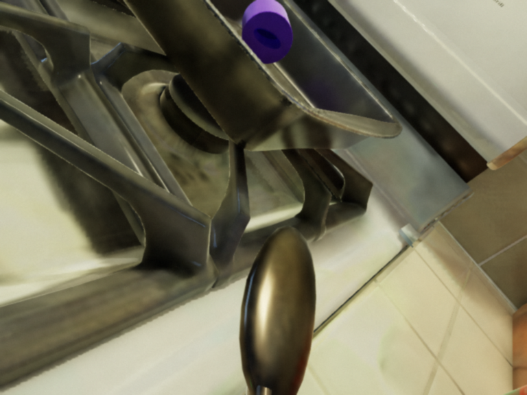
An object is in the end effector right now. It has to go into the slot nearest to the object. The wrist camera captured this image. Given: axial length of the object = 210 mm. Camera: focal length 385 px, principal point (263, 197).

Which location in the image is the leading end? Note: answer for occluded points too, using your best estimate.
(294, 228)
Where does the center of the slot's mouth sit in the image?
(267, 38)
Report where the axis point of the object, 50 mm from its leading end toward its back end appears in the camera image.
(266, 373)
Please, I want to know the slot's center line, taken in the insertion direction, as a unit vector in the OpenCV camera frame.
[-0.04, -0.64, 0.77]
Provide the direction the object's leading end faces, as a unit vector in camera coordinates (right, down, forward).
[0.19, -0.63, 0.76]
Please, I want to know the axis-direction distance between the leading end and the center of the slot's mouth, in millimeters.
198.4 mm
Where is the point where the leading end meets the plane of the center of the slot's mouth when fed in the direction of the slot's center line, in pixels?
(266, 38)
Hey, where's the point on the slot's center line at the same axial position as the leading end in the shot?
(295, 228)
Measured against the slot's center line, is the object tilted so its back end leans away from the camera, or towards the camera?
towards
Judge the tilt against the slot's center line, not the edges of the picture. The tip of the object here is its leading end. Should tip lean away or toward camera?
toward
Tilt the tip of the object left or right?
Left
